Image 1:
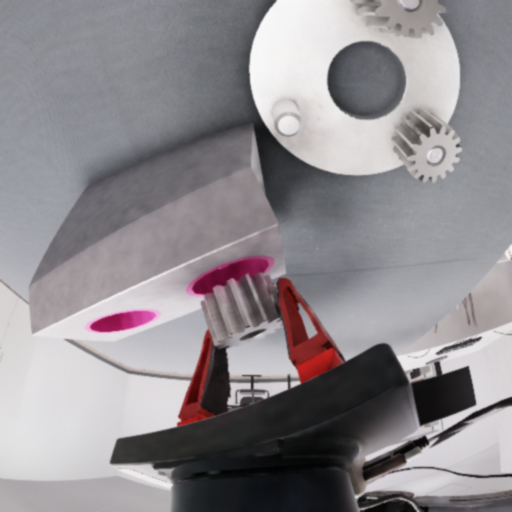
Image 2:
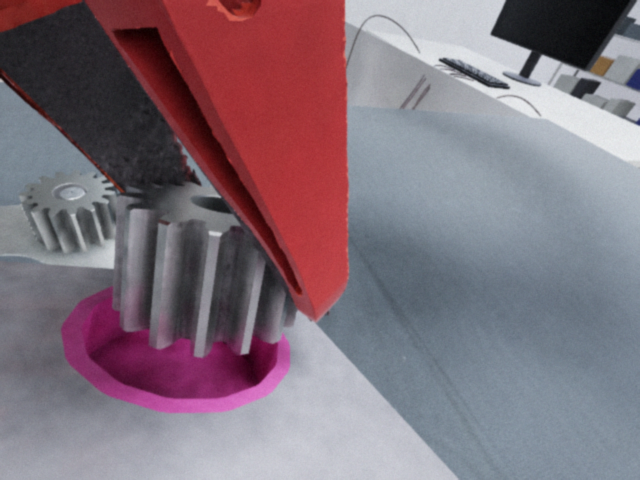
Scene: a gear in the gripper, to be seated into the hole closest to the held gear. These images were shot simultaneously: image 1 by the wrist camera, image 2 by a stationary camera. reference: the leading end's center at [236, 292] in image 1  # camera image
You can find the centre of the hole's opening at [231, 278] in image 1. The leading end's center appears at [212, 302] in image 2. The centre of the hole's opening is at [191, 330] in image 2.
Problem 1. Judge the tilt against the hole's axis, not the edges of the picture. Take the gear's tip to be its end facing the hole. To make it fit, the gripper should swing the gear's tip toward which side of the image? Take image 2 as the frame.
Left
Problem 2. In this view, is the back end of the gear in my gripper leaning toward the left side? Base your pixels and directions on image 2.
Yes
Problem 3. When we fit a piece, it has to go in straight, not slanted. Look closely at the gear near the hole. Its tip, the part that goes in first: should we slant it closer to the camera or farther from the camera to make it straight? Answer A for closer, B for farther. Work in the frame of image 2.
A
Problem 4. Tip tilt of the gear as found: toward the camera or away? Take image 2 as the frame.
As found, the tip is tilted 2° away from the camera.
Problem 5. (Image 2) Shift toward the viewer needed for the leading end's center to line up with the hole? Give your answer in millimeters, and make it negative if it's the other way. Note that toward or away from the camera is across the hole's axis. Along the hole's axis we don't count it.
+1
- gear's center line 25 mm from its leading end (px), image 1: [252, 333]
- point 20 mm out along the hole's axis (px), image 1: [243, 311]
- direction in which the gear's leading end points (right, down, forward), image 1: [-0.36, -0.81, 0.46]
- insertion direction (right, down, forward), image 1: [-0.36, -0.87, 0.33]
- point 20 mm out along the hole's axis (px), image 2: [213, 258]
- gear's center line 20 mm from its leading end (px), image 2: [223, 227]
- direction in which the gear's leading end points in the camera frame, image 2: [-0.22, 0.93, 0.29]
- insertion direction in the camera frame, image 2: [-0.34, 0.91, 0.23]
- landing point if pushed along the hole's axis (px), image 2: [203, 330]
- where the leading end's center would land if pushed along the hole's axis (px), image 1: [231, 279]
